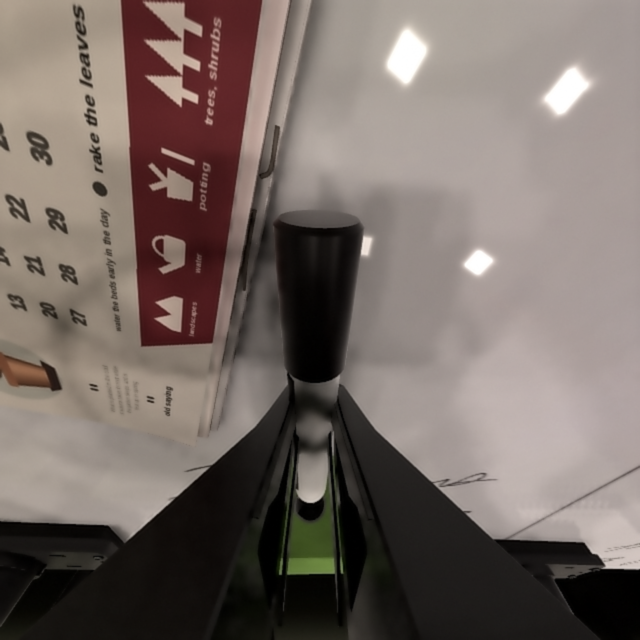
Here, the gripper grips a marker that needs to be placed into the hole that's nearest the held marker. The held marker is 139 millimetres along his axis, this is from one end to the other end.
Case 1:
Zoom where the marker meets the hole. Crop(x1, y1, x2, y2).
crop(240, 420, 390, 570)
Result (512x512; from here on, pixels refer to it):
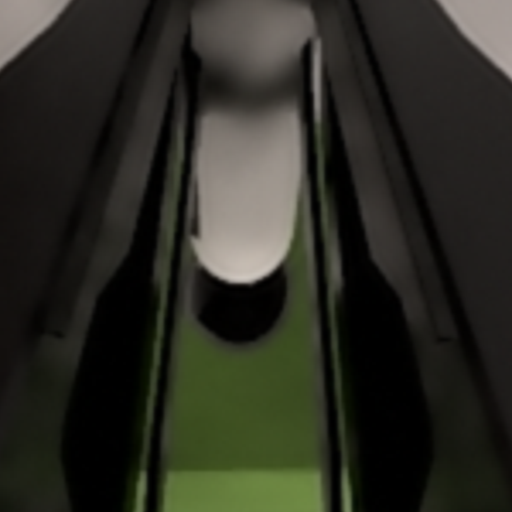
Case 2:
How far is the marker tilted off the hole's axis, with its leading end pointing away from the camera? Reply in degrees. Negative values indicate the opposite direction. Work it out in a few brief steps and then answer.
Leading end at [241, 223]
50 mm back along its center line: [246, 61]
If it were straight, that would be at [249, 48]
The difference has a component of 12.5 px closer to the camera
At about 7.58 px/mm, that's 12.5 / 7.58 = 1.6 mm
Its tail end leans asin(1.6 / 50) = 2° that way, so its leading end points farther from the camera
=> 2
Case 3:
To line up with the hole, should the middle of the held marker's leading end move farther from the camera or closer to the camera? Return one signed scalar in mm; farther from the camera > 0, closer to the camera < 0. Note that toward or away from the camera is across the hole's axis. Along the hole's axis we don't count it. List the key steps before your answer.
Leading end at [241, 223], hole at [238, 285]
Gap along the axis ≈ 31.7 mm
Pushed straight in, it lands at [238, 300]
Its miss has a component of 15.7 px closer to the camera
Scale that way ≈ 6.55 px/mm
Offset = 15.7 / 6.55 = 2.4 mm
=> 2.4
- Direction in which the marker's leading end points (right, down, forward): [-0.04, 0.82, 0.58]
